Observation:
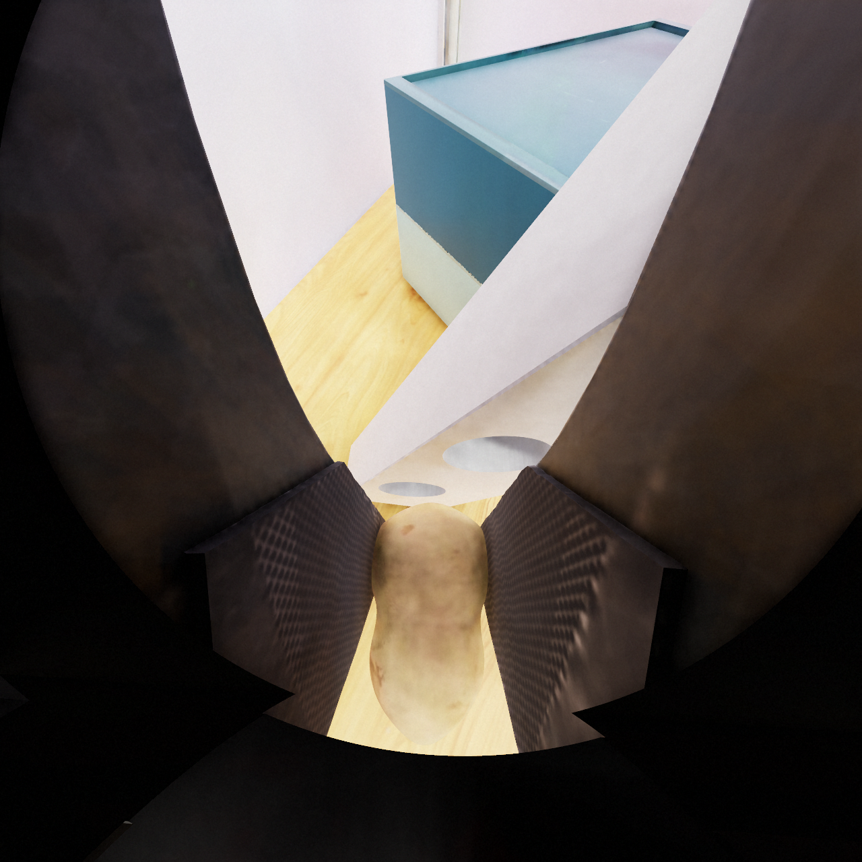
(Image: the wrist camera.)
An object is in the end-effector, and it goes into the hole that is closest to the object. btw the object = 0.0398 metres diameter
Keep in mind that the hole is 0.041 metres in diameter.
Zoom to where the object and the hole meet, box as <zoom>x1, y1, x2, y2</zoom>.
<zoom>130, 352, 640, 862</zoom>
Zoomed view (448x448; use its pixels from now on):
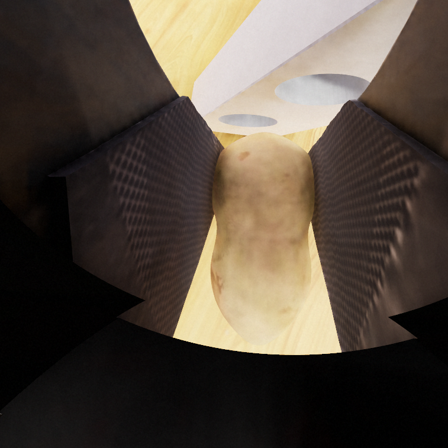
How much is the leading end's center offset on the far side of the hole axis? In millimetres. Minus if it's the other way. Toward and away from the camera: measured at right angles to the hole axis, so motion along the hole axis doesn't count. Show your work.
Leading end at (266, 132), hole at (321, 92)
Gap along the axis ≈ 18.4 mm
Pushed straight in, it lands at (267, 88)
Its miss has a component of 3.9 px toward the camera
Scale that way ≈ 0.78 px/mm
Offset = 3.9 / 0.78 = 5.0 mm
Answer: -5.0
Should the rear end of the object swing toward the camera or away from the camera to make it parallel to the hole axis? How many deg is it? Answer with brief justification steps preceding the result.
If it were straight, the object would be seen about 81° from end-on
It's seen about 80° from end-on
Its rear end leans 81 - 80 = 1° toward the camera, so its leading end points away from the camera
Answer: 1° away
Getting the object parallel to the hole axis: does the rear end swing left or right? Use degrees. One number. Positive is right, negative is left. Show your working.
Leading end at (266, 132)
50 mm back along its center line: (259, 299)
If it were straight, that would be at (260, 298)
The difference has a component of 0.8 px left
At about 3.24 px/mm, that's 0.8 / 3.24 = 0.2 mm
Its rear end leans asin(0.2 / 50) = 0° that way
Answer: 0
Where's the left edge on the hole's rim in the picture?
(274, 92)
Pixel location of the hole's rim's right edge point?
(371, 92)
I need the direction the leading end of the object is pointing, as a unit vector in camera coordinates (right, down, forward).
[0.04, -0.91, 0.42]
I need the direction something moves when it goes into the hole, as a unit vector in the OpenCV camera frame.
[0.04, -0.91, 0.42]
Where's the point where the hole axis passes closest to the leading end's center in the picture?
(324, 135)
